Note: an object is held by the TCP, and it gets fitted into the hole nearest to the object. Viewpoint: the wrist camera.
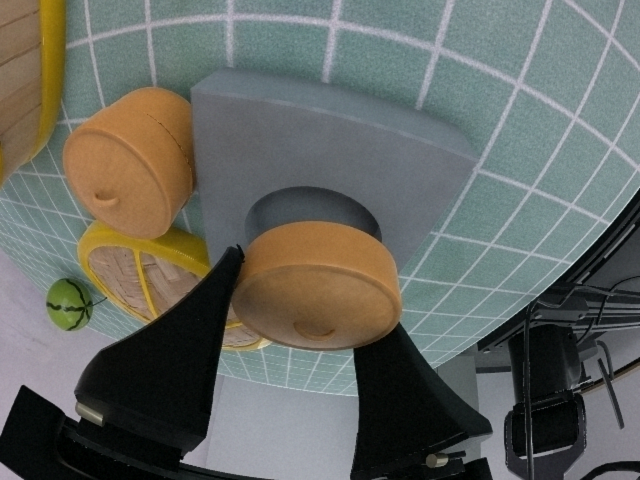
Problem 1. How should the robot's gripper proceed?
Swing the object's rear end 2° left and 4° away from the camera, pivoting on its leading end. Move the object 5.2 mm left and 2.8 mm away from the camera. Then guide it straight in.
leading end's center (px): (318,279)
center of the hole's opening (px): (311,241)
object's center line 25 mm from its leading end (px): (314,337)
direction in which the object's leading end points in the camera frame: [0.06, -0.70, 0.71]
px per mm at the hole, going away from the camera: 1.4
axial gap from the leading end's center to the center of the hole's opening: 21.5 mm
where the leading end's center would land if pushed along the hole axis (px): (323,239)
